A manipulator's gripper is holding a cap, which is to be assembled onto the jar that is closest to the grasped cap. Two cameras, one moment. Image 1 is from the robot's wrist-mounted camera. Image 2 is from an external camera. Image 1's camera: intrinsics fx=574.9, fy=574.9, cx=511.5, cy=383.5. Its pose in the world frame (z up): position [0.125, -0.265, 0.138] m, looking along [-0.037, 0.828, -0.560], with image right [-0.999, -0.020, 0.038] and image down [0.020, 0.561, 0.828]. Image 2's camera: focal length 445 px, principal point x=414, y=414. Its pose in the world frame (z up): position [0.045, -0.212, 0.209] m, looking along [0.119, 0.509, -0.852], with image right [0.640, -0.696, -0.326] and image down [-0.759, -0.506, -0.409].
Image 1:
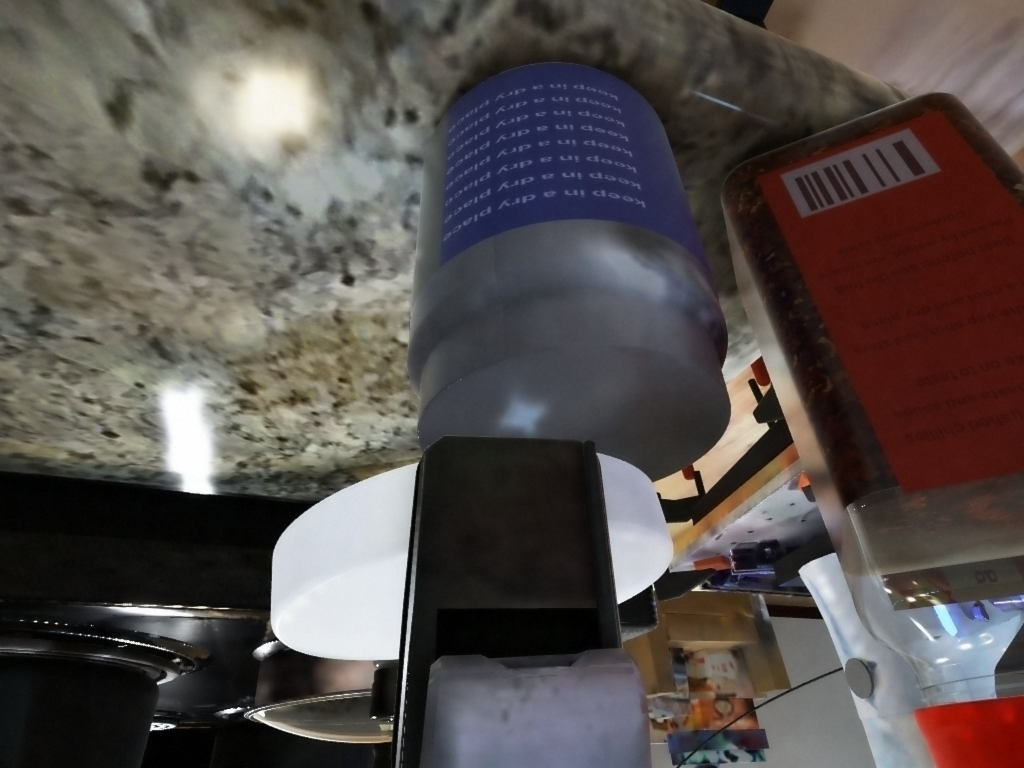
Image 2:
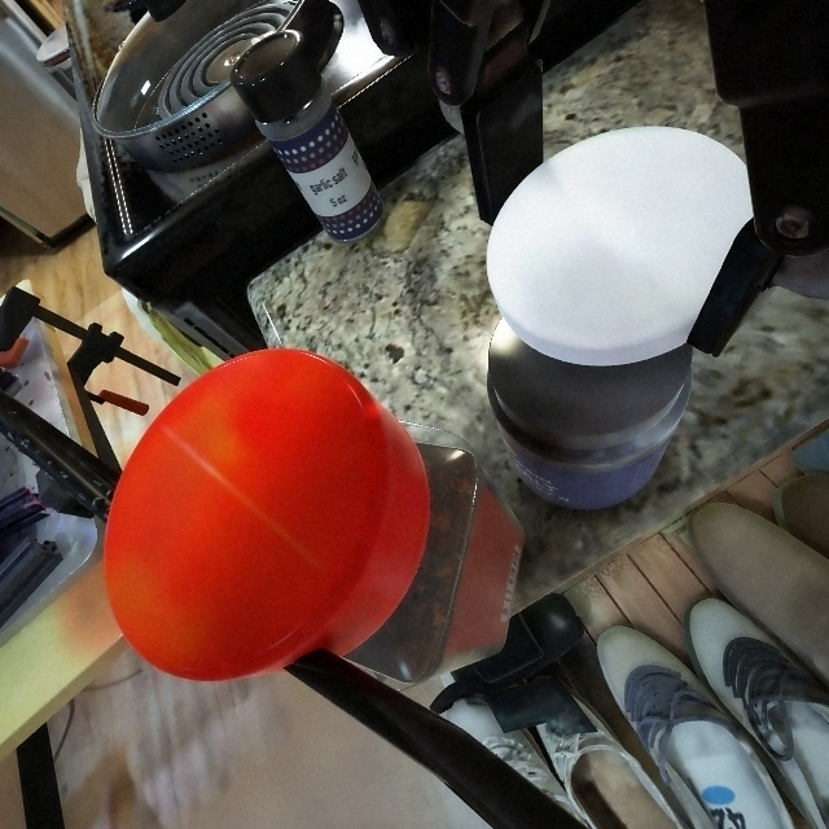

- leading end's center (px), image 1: x=474, y=541
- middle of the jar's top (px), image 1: x=572, y=440
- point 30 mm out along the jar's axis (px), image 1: x=590, y=604
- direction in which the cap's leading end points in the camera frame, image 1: [-0.19, -0.79, 0.58]
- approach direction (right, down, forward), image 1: [-0.04, -0.83, 0.56]
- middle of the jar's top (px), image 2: x=582, y=346
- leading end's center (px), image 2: x=609, y=256
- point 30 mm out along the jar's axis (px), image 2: x=582, y=281
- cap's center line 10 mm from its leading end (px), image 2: x=608, y=234
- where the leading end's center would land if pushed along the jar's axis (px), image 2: x=606, y=296
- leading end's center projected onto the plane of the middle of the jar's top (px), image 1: x=474, y=452

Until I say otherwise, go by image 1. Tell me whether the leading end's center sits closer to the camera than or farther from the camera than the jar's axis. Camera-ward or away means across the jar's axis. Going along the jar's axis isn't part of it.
farther

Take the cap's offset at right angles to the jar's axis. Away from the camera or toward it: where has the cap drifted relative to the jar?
Away from it

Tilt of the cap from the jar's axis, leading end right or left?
left

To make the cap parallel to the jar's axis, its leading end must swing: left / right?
right

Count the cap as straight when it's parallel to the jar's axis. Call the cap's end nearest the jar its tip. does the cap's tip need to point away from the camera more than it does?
no

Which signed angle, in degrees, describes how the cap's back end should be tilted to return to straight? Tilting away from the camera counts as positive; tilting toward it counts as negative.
+2°

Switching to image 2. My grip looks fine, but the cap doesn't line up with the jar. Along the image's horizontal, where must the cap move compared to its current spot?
To the left of it.
